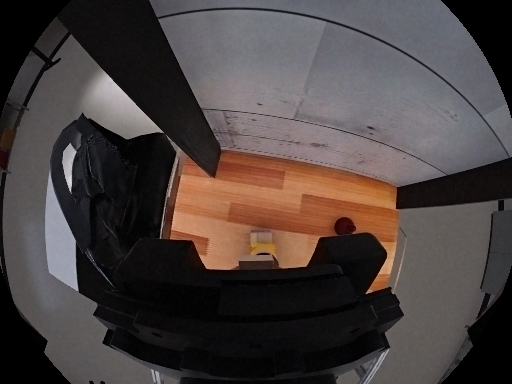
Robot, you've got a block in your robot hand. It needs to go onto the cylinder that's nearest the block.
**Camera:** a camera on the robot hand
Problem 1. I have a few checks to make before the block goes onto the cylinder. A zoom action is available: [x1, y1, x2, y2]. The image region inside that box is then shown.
[200, 230, 300, 330]
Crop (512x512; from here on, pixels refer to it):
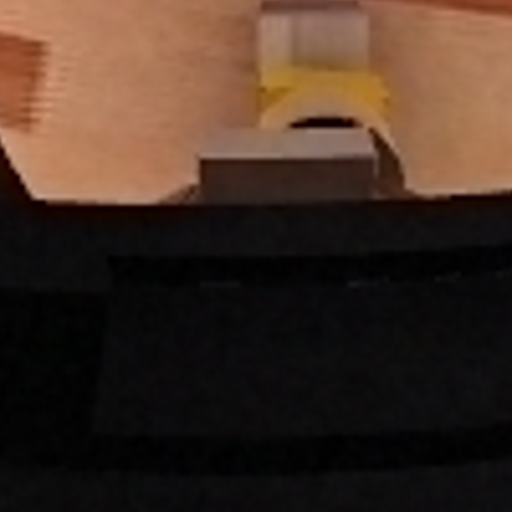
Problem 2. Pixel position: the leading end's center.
(286, 201)
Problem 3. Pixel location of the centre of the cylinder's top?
(325, 192)
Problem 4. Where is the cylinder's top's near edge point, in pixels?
(321, 113)
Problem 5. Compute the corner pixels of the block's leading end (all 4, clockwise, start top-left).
(201, 128), (368, 125), (366, 267), (207, 271)
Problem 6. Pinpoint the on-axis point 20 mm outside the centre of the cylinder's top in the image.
(330, 226)
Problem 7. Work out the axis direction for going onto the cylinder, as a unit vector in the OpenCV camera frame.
[0.00, 0.12, 0.99]
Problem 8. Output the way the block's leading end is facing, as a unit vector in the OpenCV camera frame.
[-0.02, 0.00, 1.00]
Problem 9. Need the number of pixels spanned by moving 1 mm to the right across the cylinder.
5.4
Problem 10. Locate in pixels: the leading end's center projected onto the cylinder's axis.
(326, 198)
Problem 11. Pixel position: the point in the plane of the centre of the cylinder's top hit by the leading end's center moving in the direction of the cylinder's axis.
(286, 195)
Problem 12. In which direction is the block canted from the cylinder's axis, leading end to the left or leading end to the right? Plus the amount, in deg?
left, 1°
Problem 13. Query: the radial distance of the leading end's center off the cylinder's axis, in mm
7.3 mm
